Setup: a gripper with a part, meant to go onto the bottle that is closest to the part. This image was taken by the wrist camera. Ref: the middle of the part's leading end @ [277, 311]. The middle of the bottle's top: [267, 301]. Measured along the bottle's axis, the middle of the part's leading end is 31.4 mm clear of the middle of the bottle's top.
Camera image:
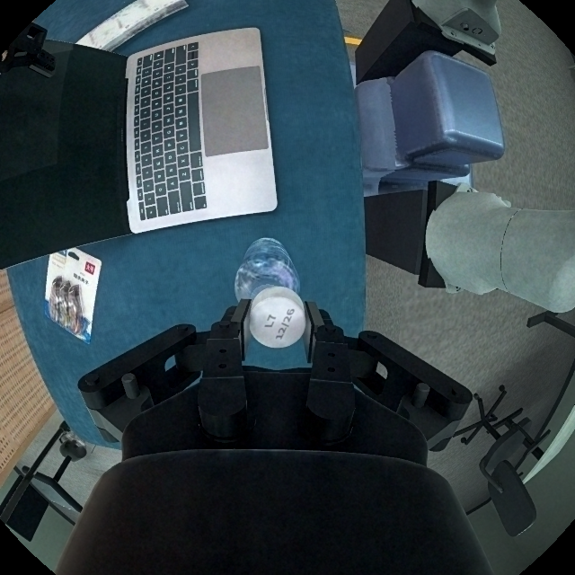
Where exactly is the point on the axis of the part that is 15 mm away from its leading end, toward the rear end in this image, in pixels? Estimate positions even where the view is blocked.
[277, 322]
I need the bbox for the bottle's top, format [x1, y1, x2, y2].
[250, 284, 285, 317]
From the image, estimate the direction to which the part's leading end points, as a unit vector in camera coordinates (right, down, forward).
[-0.03, -0.31, 0.95]
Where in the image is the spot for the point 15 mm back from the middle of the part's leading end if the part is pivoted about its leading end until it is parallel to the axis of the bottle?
[279, 321]
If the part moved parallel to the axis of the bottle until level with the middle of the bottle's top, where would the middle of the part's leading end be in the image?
[275, 295]
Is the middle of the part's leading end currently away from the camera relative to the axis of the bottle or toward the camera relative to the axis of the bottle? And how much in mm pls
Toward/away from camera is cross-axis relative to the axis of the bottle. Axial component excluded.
Toward, 4.1 mm
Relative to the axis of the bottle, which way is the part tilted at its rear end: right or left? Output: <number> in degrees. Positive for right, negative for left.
-3.4
